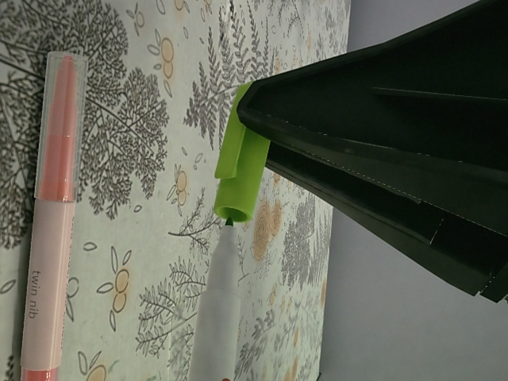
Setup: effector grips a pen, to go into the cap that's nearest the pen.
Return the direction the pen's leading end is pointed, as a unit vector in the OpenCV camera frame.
[0.08, -0.82, 0.57]

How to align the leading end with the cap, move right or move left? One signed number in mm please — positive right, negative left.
0.4

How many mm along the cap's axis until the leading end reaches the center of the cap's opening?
1.6 mm

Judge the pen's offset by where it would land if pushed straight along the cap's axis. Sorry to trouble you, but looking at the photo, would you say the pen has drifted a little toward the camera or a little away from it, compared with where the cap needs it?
toward

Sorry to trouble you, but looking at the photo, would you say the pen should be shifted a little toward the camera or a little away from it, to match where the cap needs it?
away

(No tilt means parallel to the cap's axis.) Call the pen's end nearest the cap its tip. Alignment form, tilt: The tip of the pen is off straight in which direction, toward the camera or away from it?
The tip is off straight by 10° away from the camera.

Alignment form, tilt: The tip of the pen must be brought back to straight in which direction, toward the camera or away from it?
The tip must be brought back 10° toward the camera.

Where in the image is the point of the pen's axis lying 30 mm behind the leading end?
[217, 323]

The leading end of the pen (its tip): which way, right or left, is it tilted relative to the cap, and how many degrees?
Left, 6°

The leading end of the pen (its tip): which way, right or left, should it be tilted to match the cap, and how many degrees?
Right, 6°

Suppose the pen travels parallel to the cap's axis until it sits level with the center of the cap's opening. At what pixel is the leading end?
[231, 211]

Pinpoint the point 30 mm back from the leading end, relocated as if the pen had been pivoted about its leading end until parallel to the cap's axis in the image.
[202, 326]

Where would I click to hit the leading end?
[230, 217]

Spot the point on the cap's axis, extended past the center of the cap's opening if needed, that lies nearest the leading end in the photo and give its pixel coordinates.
[231, 219]

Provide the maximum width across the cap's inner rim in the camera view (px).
30 px

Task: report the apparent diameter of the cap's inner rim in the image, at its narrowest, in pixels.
11 px

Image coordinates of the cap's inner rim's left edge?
[217, 210]

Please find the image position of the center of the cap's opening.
[232, 214]

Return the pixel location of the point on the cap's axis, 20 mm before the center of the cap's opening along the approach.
[215, 283]
